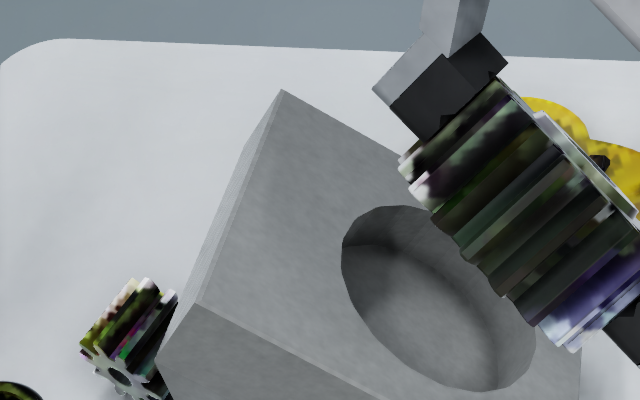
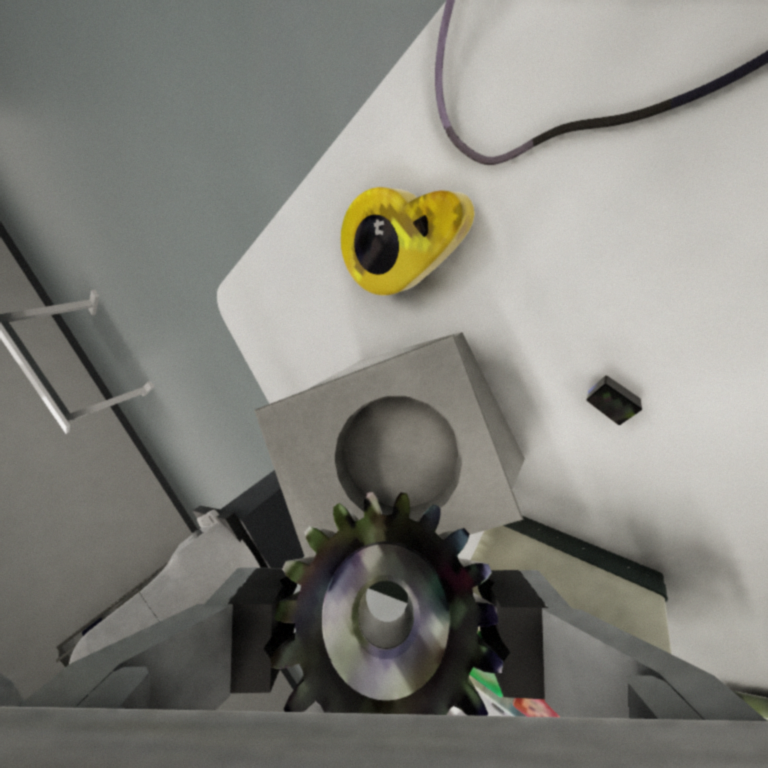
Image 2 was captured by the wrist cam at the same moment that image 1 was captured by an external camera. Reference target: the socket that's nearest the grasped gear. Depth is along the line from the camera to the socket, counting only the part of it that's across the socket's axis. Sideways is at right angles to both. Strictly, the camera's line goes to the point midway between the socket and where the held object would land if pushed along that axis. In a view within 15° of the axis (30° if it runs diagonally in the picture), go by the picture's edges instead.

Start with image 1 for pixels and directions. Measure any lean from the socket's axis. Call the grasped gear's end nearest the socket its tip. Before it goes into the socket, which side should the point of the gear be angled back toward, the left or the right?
It should be angled back toward the right.

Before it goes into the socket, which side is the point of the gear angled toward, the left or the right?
It's angled toward the left.

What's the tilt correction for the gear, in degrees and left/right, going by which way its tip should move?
5° right

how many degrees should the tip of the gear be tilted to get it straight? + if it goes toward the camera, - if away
-28°

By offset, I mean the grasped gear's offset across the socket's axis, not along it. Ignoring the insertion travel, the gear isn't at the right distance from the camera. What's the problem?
It's too close to the camera.

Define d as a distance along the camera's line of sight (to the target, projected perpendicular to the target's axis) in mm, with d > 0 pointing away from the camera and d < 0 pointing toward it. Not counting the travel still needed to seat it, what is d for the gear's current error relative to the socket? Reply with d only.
-29.3

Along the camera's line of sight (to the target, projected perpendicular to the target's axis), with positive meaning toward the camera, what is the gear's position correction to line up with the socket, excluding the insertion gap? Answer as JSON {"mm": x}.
{"mm": -29.3}
